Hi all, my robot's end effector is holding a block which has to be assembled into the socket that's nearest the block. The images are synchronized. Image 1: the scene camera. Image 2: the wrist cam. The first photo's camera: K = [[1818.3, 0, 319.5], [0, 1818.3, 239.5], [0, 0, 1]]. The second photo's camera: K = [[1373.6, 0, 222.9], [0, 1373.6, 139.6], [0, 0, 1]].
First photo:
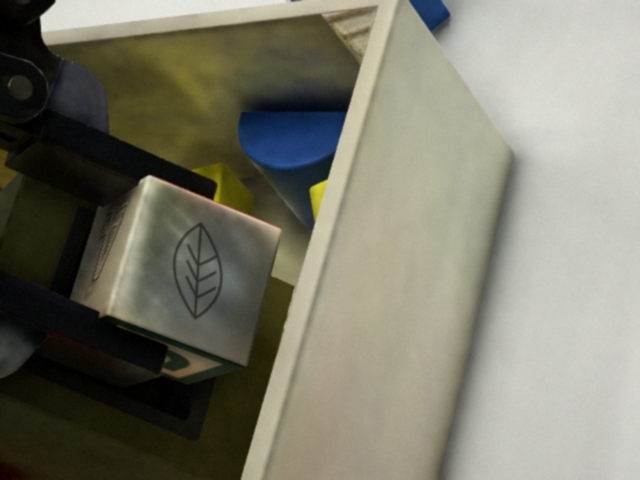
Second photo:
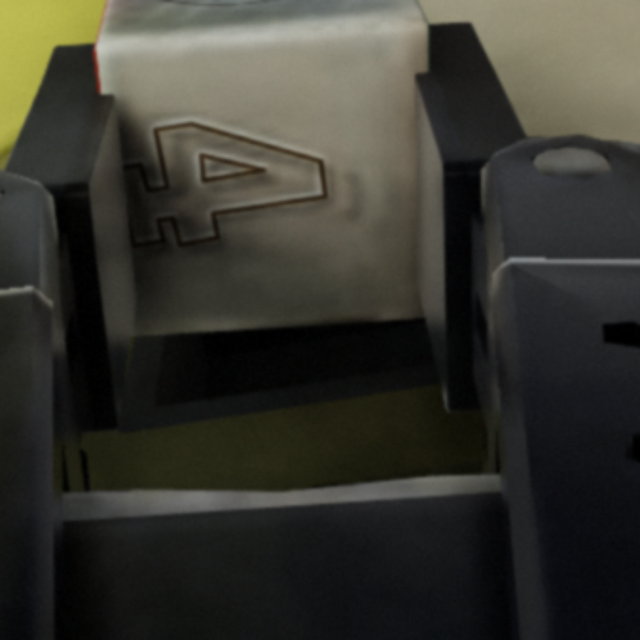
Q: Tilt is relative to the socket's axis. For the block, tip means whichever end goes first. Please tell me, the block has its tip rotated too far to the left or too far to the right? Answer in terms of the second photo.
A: Too far to the left.

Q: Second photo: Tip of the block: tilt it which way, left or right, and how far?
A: 9° to the right

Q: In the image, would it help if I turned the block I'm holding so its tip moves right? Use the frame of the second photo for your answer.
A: Yes

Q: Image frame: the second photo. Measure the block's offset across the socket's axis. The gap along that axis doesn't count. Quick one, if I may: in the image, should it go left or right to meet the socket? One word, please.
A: right

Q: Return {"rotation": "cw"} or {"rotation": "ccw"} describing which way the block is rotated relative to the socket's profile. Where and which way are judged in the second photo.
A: {"rotation": "ccw"}

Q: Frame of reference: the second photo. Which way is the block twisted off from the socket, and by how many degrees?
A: Counterclockwise, 4°

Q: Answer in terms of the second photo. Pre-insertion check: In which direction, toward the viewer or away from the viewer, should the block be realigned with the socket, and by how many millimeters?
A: Away from the viewer, 2 mm

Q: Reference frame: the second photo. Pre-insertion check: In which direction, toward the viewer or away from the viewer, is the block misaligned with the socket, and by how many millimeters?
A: Toward the viewer, 2 mm
